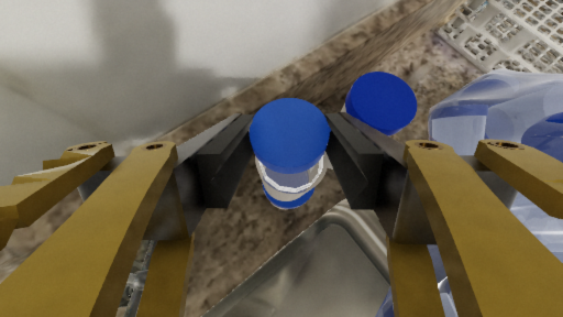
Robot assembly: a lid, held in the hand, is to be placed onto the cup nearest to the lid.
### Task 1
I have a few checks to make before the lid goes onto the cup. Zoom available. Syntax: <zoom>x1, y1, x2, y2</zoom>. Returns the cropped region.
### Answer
<zoom>230, 70, 380, 220</zoom>
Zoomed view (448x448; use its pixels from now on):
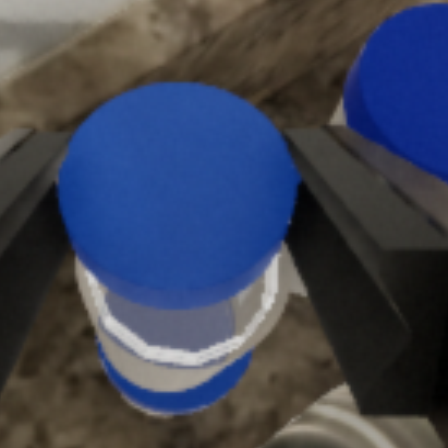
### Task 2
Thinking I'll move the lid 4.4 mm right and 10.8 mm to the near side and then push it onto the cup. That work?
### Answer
No. Tilt the lid's upper end 5° right and 4° to the near side, pivoting on its bottom. Then make that move, and slide it straight on.
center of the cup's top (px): (183, 262)
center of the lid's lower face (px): (176, 203)
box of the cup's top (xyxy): [86, 175, 278, 359]
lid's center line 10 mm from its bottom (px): (176, 177)
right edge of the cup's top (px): (279, 286)
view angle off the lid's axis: 29°
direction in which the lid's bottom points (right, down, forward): [0.03, 0.40, 0.92]
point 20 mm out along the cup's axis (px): (194, 226)
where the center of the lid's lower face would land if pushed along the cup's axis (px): (174, 210)
